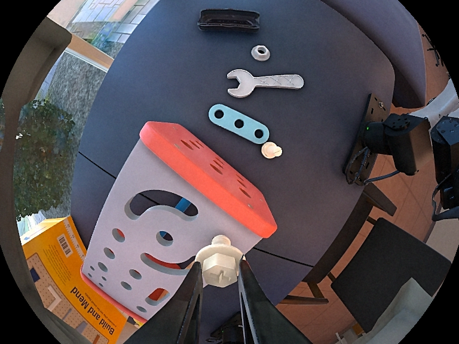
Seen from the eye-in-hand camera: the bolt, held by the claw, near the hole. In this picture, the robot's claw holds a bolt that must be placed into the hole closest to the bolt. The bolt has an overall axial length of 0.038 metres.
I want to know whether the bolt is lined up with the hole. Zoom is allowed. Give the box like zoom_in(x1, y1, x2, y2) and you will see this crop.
zoom_in(190, 200, 290, 300)
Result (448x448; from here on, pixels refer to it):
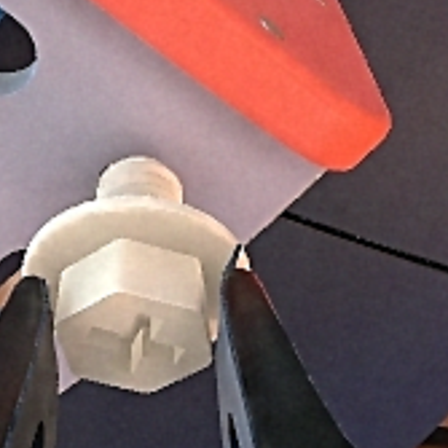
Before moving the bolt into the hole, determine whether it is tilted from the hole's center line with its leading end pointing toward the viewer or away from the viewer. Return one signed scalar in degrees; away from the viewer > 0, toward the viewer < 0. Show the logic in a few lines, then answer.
If it were straight, the bolt would be seen about 34° from end-on
It's seen about 37° from end-on
Its back end leans 37 - 34 = 3° away from the viewer, so its leading end points toward the viewer
=> -3
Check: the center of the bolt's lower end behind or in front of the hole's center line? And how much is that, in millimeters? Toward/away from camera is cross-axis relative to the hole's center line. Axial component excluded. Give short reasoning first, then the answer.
Leading end at (137, 183), hole at (136, 194)
Gap along the axis ≈ 2.0 mm
Pushed straight in, it lands at (138, 177)
Its miss has a component of 17.0 px toward the viewer
Scale that way ≈ 4.57 px/mm
Offset = 17.0 / 4.57 = 3.7 mm
=> 3.7 mm in front
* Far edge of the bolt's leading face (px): (135, 211)
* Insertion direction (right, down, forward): [-0.01, -0.17, 0.99]
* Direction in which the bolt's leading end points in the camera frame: [-0.02, -0.22, 0.97]
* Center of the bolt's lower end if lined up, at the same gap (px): (136, 200)
